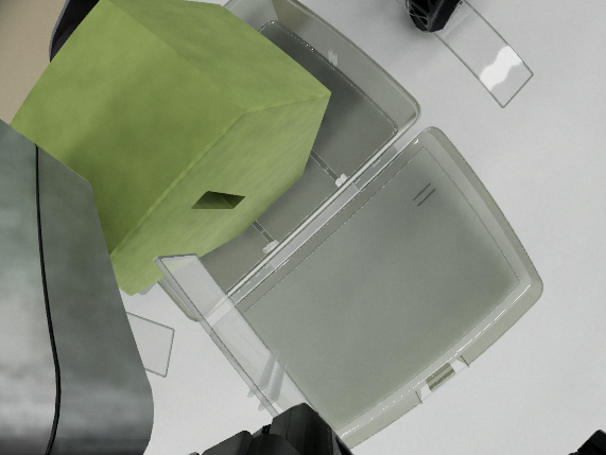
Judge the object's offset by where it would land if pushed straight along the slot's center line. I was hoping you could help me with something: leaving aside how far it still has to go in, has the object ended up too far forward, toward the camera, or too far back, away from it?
back

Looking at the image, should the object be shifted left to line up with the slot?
No

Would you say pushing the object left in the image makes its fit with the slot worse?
Yes

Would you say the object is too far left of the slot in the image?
Yes

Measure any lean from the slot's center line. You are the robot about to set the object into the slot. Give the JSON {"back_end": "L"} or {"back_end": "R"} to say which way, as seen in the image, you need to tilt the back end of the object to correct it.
{"back_end": "R"}
